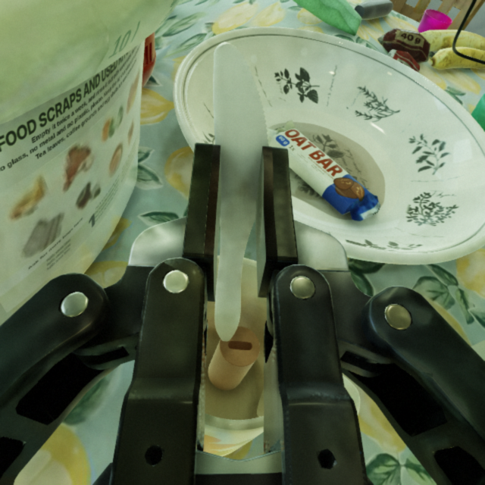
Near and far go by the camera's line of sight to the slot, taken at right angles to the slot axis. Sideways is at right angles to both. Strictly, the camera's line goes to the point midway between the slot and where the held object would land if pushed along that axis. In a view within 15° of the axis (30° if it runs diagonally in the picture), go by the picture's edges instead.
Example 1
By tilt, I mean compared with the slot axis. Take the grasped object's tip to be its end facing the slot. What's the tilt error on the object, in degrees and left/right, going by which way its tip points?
8° right

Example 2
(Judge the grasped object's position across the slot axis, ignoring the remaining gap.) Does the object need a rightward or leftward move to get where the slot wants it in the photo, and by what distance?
Rightward, 9 mm

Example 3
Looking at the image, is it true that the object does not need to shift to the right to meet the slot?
No
